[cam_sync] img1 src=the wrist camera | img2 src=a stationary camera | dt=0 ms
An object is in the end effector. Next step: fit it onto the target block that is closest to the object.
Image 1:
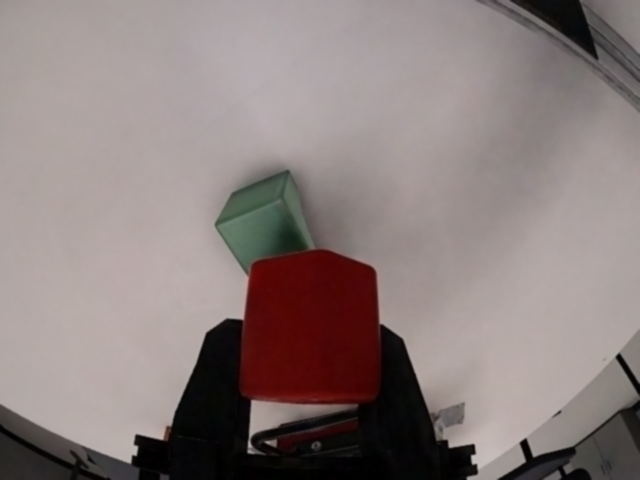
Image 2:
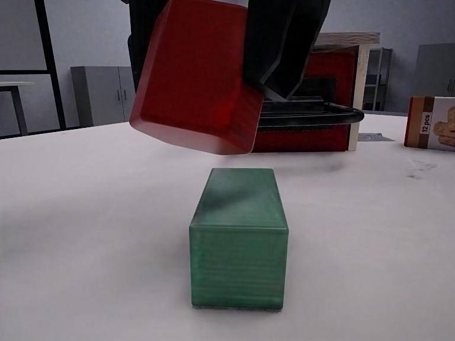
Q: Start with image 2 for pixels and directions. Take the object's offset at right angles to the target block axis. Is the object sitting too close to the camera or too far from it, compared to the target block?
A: Too close
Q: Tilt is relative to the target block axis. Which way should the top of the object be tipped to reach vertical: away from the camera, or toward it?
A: toward
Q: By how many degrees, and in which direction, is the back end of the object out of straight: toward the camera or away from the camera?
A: 24°, away from the camera
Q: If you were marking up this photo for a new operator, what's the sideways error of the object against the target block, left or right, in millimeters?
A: Left, 18.2 mm
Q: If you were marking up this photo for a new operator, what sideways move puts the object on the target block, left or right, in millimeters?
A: Right, 18.2 mm
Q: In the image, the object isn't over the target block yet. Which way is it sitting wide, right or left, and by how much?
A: Left, 18.2 mm
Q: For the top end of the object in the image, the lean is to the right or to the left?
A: right
